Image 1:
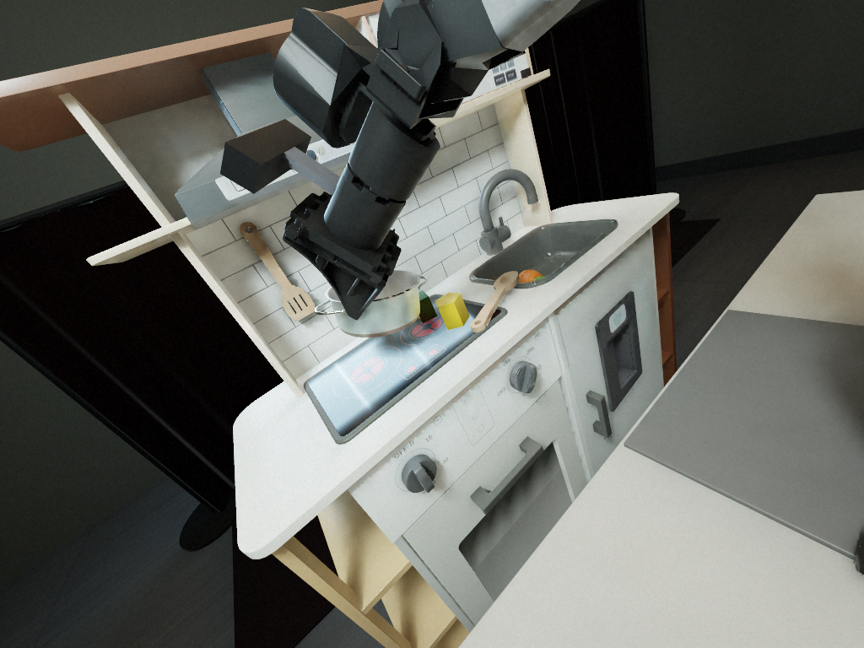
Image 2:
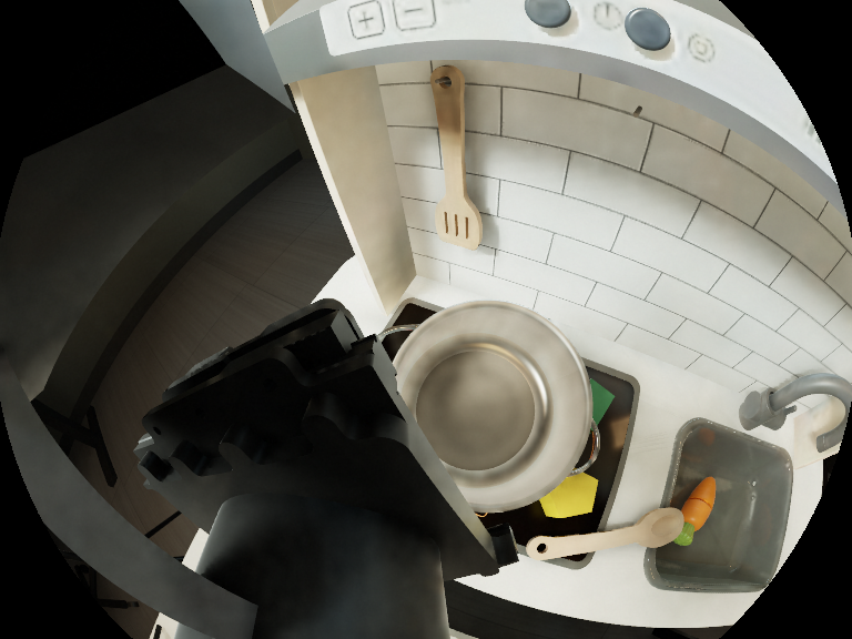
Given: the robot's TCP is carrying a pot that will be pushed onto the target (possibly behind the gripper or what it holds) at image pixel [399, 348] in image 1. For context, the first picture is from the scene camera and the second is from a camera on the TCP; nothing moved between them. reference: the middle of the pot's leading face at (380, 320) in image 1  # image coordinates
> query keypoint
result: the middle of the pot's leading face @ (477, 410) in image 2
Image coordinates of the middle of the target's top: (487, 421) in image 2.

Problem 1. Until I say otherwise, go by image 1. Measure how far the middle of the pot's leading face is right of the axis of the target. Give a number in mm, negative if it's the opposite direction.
-4.6
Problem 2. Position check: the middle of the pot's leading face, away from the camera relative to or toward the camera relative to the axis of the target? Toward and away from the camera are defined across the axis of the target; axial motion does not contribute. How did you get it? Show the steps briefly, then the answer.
Image 1: leading end at (380, 320), target at (399, 348)
Image 2: leading end at (477, 410), target at (487, 421)
Let g be the gap along the axis, d the offset away from image 1's camera, and s the offset to the right in image 1
s ≈ -4.6 mm
In image 1 it looks 45.4 mm out along the axis: 0.89 g + 0.46 d = 45.4
In image 2 it looks 6.5 mm out along the axis: 0.26 g + 0.88 d - 0.4 s = 6.5
Solving: g = 57.0 mm, d = -11.5 mm
Final answer: Toward
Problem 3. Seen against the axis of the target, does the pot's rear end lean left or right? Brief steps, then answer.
Leading end at (380, 320)
30 mm back along its center line: (376, 300)
If it were straight, that would be at (370, 302)
The difference has a component of 6.1 px right
At about 0.76 px/mm, that's 6.1 / 0.76 = 8.0 mm
Its rear end leans asin(8.0 / 30) = 15° that way, so its leading end points left
Final answer: Right
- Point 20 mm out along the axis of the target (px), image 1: (393, 337)
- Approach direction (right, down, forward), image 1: [0.38, 0.81, 0.44]
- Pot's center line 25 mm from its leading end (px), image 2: (486, 406)
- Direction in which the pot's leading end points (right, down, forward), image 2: [-0.04, 0.37, 0.93]
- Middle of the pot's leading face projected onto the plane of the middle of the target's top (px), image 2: (475, 428)
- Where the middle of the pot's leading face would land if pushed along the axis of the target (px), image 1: (398, 353)
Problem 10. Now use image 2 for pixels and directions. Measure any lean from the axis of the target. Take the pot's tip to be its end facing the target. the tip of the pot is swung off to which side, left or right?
left
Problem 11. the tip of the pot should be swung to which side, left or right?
right
